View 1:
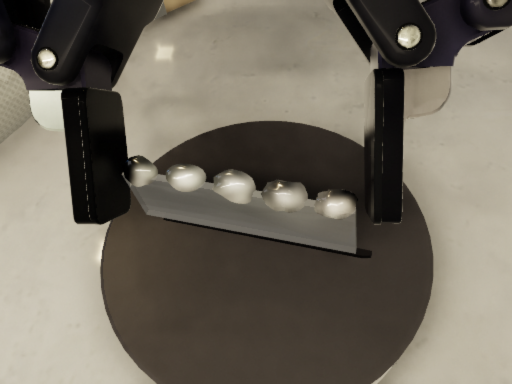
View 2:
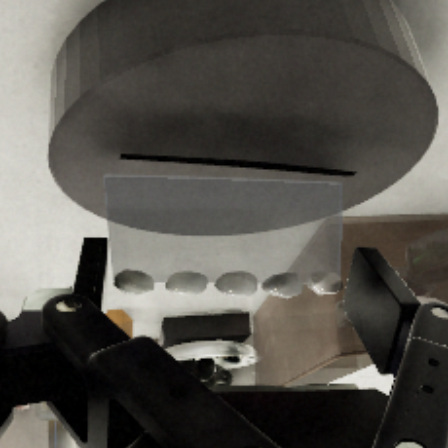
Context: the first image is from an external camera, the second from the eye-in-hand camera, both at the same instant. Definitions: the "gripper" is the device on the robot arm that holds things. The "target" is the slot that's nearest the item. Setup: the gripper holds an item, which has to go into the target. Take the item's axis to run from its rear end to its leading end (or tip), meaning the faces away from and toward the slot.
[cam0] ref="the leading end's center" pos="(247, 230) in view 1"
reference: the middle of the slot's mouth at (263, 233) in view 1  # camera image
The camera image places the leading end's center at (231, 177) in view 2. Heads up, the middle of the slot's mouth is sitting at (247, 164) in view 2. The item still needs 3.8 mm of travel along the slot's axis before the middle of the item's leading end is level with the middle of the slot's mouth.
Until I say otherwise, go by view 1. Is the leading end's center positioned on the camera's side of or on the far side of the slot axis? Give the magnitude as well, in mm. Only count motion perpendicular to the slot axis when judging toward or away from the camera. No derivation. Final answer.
Camera's side, 0.2 mm
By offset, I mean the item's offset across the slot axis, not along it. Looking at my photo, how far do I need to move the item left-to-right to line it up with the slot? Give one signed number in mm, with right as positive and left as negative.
+5.4 mm
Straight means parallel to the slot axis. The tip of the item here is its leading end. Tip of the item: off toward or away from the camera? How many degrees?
Away, 8.0°
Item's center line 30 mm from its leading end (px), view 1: (237, 190)
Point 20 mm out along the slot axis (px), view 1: (260, 202)
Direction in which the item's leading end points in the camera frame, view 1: [0.08, 0.47, 0.88]
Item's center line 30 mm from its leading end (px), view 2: (239, 278)
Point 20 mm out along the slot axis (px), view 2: (256, 226)
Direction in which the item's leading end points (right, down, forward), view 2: [-0.02, -0.97, 0.23]
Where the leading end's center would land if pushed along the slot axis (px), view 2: (229, 166)
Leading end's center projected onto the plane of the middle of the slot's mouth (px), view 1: (248, 236)
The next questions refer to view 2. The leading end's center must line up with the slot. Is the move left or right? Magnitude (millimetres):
Right, 5.4 mm
